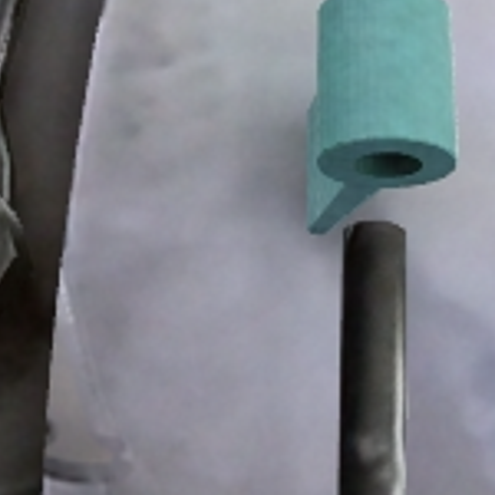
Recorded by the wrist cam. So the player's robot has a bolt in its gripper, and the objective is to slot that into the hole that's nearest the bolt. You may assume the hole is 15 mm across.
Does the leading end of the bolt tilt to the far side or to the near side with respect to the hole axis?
far side
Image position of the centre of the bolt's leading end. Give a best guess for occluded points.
(374, 230)
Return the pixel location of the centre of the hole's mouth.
(387, 165)
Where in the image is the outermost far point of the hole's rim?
(387, 177)
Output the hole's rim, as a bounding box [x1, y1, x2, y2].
[351, 152, 422, 177]
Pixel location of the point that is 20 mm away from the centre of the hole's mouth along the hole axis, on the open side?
(388, 253)
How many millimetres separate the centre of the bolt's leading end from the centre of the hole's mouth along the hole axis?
15 mm
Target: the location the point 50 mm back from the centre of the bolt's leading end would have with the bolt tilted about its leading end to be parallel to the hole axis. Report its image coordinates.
(376, 471)
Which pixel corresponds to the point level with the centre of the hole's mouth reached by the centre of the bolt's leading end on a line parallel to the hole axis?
(373, 162)
